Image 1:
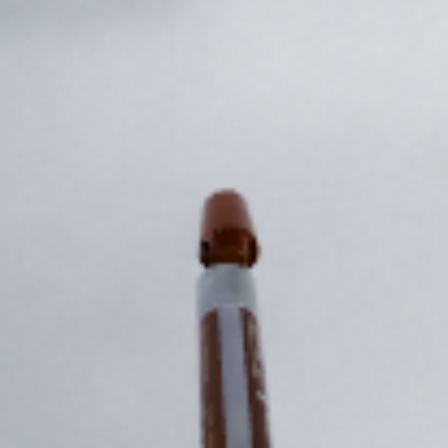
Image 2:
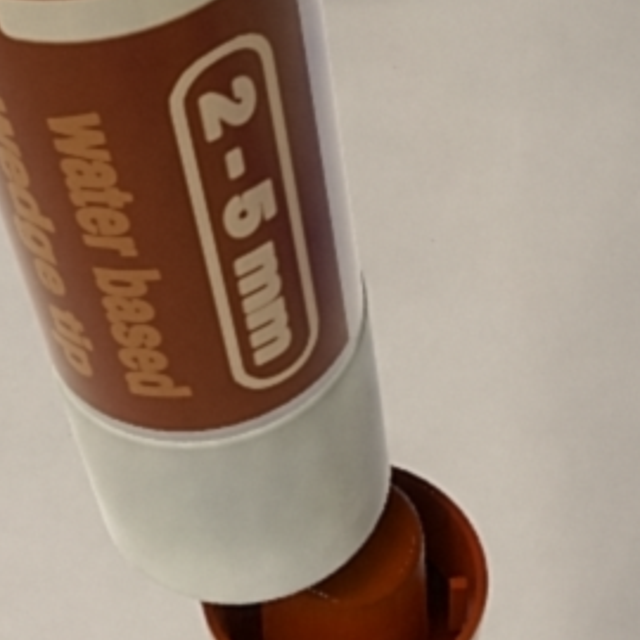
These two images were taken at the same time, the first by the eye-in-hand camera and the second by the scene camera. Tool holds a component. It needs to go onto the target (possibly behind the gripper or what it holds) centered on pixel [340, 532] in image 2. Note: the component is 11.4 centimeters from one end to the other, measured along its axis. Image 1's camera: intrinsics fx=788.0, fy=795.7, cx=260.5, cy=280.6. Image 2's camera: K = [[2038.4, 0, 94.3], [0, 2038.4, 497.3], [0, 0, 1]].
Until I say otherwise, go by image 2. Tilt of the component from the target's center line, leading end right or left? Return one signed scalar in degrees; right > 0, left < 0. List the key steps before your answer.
Leading end at [244, 481]
30 mm back along its center line: [160, 137]
If it were straight, that would be at [204, 138]
The difference has a component of 44.4 px left
At about 20.72 px/mm, that's 44.4 / 20.72 = 2.1 mm
Its tail end leans asin(2.1 / 30) = 4° that way, so its leading end points right
=> 4
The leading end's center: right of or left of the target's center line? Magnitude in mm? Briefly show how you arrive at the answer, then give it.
Leading end at [244, 481], target at [340, 532]
Gap along the axis ≈ 3.3 mm
Pushed straight on, it lands at [248, 511]
Its miss has a component of 89.9 px left
Scale that way ≈ 16.38 px/mm
Offset = 89.9 / 16.38 = 5.5 mm
=> 5.5 mm left
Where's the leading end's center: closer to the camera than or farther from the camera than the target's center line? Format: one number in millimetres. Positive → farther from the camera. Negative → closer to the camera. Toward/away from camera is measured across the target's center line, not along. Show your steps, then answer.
Image 2: leading end at [244, 481], target at [340, 532]
Image 1: leading end at [226, 286], target at [230, 262]
Let g be the gap along the axis, d the offset away from image 2's camera, and s the offset to the right in image 2
s ≈ -5.5 mm
In image 2 it looks 3.3 mm out along the axis: 0.53 g + 0.85 d + 0.04 s = 3.3
In image 1 it looks -1.8 mm across the axis (right is positive): -1.0 d - 0.05 s = -1.8
Solving: g = 3.3 mm, d = 2.1 mm
=> 2.1
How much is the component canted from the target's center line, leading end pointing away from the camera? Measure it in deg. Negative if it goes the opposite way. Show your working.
If it were straight, the component would be seen about 34° from end-on
It's seen about 35° from end-on
Its tail end leans 35 - 34 = 1° farther from the camera, so its leading end points closer to the camera
=> -1
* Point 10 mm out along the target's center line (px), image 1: [232, 284]
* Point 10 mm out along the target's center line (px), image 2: [335, 438]
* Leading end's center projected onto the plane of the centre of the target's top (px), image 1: [225, 279]
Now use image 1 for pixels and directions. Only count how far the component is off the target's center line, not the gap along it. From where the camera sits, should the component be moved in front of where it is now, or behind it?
in front
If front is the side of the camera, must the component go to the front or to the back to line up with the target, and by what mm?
To the front, 5.6 mm.
